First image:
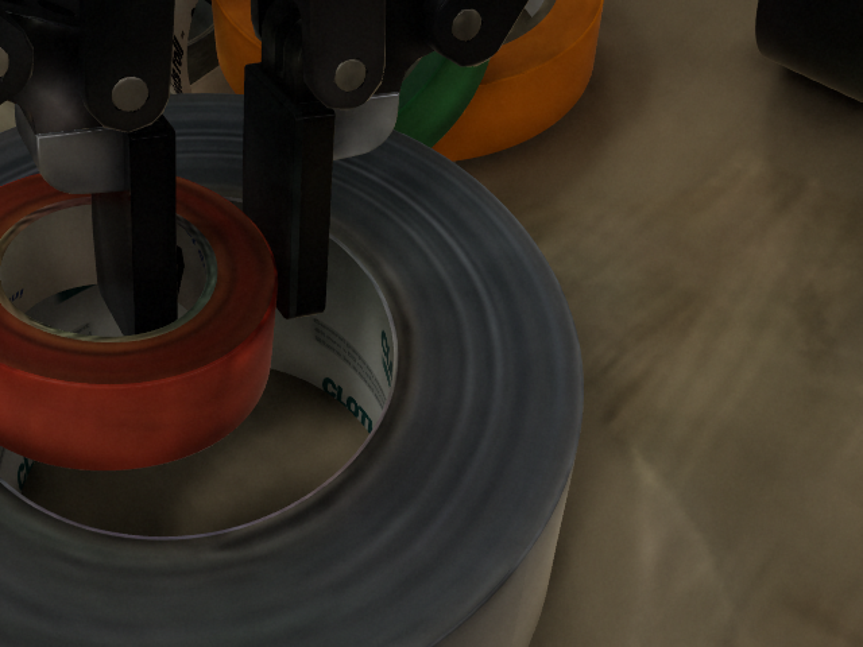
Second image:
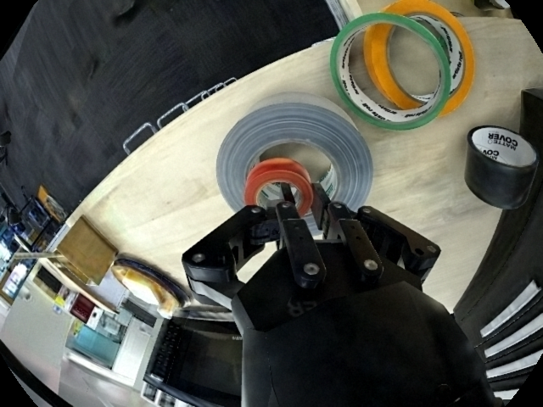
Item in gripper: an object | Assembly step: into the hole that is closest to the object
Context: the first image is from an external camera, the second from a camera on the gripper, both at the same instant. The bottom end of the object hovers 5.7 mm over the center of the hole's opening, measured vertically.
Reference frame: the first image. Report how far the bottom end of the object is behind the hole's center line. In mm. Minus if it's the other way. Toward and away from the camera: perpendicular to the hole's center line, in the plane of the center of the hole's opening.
-2
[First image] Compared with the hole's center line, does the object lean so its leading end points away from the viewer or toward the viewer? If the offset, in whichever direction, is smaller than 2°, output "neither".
toward
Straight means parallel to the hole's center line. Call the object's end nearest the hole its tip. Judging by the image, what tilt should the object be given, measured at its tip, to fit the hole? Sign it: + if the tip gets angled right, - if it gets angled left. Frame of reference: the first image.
9°
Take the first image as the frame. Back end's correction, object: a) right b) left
b
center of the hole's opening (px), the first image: (180, 348)
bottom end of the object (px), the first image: (108, 348)
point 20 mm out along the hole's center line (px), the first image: (167, 268)
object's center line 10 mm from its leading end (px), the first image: (109, 305)
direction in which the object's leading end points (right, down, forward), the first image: [-0.17, 0.72, 0.67]
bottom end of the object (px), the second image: (278, 186)
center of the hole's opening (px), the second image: (292, 183)
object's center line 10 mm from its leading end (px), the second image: (279, 193)
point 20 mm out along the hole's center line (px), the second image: (291, 197)
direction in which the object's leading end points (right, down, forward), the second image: [-0.02, -0.63, 0.78]
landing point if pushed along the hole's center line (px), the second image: (279, 182)
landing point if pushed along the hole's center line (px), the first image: (113, 370)
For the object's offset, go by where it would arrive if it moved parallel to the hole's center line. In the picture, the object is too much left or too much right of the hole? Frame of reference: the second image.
Too much left
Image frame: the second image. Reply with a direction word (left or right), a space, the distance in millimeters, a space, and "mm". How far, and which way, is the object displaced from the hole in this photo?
left 12 mm
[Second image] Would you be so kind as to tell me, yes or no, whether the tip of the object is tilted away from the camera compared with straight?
Yes
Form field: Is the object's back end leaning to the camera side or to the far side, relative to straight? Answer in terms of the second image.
The back end leans 3° to the camera side.
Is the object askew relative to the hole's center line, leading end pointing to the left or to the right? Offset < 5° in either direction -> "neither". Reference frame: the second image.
left
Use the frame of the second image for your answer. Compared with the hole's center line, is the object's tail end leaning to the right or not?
yes
